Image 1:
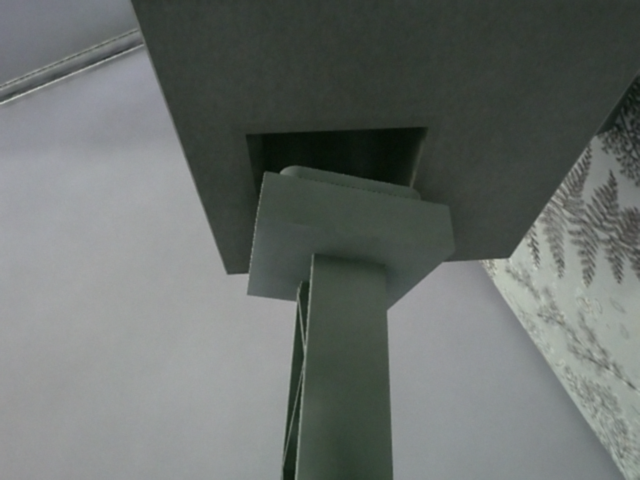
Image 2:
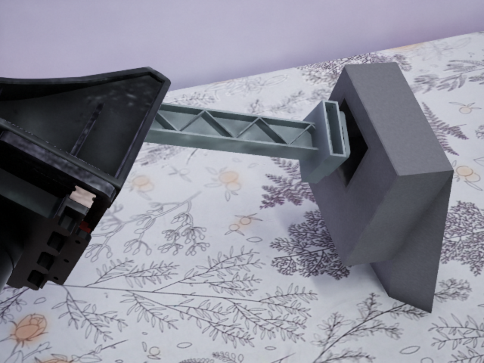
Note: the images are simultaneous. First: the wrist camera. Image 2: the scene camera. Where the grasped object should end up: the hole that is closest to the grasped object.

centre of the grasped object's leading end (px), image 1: (337, 216)
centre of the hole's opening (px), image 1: (335, 196)
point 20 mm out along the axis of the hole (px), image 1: (345, 272)
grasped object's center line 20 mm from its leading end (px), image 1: (333, 307)
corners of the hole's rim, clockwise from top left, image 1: (245, 134), (428, 126), (398, 240), (266, 247)
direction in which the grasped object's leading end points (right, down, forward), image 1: [0.06, -0.86, 0.51]
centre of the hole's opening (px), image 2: (345, 143)
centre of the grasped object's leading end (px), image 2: (335, 144)
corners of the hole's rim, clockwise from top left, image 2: (344, 97), (368, 148), (345, 188), (324, 139)
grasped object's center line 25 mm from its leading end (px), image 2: (292, 138)
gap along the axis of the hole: 6 mm
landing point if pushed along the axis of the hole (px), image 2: (345, 143)
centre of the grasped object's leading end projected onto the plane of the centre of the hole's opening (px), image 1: (334, 196)

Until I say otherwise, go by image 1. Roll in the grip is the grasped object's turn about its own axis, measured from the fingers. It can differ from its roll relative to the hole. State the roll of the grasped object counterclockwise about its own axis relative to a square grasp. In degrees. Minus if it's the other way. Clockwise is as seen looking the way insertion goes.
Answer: -2

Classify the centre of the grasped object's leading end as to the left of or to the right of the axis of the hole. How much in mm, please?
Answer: 0 mm

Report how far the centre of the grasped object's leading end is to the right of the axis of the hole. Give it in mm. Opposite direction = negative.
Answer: 0

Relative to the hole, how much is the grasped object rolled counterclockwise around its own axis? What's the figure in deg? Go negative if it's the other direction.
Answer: -12

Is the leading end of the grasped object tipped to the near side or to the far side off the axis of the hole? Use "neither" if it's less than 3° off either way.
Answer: near side

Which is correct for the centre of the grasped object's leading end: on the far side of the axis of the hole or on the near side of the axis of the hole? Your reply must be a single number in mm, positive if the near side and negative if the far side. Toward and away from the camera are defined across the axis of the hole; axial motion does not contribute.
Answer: 0

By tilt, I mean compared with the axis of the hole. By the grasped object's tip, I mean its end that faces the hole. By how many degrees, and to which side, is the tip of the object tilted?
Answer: 8° to the right

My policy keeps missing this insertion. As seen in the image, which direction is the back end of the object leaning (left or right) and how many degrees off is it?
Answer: Left, 8 degrees

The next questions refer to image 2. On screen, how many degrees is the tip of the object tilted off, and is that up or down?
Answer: 11°, down

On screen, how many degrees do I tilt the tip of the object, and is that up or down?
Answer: 11°, up
